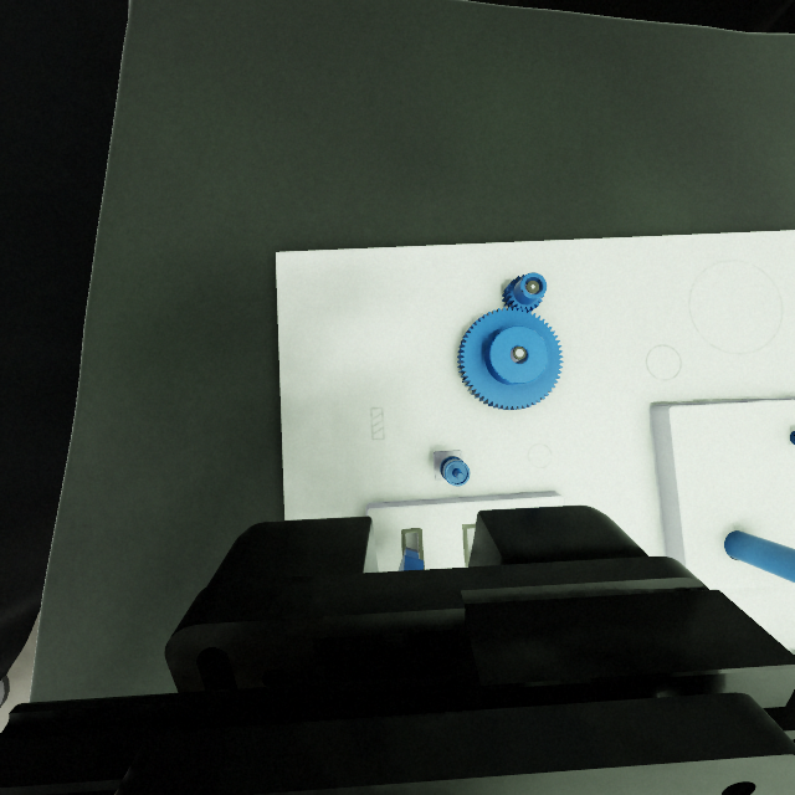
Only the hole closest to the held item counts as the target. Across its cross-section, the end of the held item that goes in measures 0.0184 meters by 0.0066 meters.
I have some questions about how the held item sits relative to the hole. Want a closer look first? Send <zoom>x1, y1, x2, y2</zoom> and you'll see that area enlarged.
<zoom>360, 490, 490, 620</zoom>
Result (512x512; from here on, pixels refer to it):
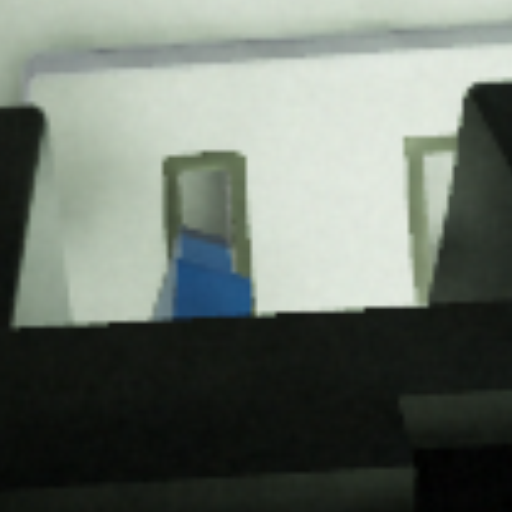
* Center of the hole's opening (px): (208, 238)
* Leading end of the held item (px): (183, 296)
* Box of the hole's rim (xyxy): [178, 168, 237, 308]
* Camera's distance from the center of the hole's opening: 19.7 cm
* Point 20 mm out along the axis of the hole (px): (219, 305)
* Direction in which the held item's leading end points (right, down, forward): [-0.02, -0.09, 1.00]
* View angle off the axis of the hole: 23°
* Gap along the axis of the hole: 20 mm
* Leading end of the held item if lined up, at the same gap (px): (219, 305)
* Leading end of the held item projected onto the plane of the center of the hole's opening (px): (176, 230)
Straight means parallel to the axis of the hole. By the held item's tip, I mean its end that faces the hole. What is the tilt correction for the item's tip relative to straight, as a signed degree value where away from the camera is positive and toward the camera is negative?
+8°
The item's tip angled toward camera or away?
toward
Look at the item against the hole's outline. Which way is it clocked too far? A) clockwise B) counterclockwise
A
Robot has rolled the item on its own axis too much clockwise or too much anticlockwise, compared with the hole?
clockwise
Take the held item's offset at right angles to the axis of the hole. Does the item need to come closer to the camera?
No.
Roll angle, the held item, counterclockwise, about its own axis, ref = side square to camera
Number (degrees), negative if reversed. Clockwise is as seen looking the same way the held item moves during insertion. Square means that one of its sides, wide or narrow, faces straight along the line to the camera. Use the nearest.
-21
